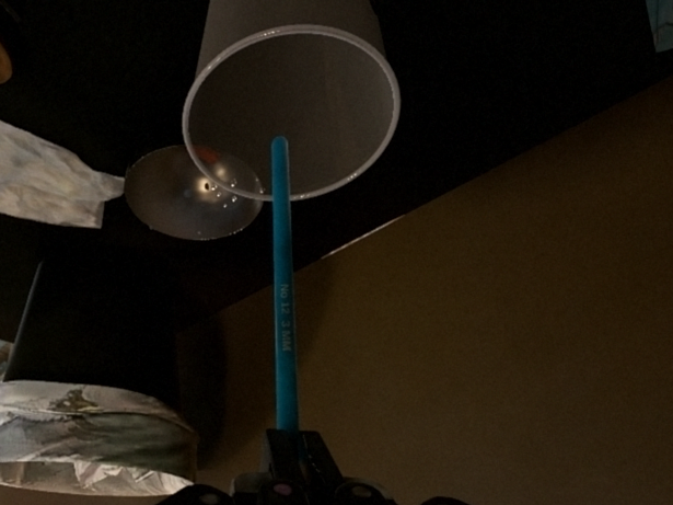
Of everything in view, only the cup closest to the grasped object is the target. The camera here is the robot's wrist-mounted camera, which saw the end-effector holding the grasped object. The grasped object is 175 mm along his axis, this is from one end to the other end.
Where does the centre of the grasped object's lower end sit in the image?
[279, 142]
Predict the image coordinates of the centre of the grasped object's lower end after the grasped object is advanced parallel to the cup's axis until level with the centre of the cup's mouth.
[279, 132]
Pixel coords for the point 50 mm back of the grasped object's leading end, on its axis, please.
[282, 220]
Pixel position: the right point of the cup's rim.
[393, 123]
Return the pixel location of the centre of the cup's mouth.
[288, 131]
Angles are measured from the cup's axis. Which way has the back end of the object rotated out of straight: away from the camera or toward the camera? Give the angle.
Toward the camera, 12°
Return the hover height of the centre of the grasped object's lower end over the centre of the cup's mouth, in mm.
5.8 mm
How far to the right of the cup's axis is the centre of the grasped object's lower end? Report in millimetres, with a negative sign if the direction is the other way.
-3.8
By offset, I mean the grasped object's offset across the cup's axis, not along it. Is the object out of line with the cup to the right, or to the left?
left
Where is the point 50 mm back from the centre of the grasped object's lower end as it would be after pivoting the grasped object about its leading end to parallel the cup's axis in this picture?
[278, 237]
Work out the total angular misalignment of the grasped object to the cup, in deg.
12°
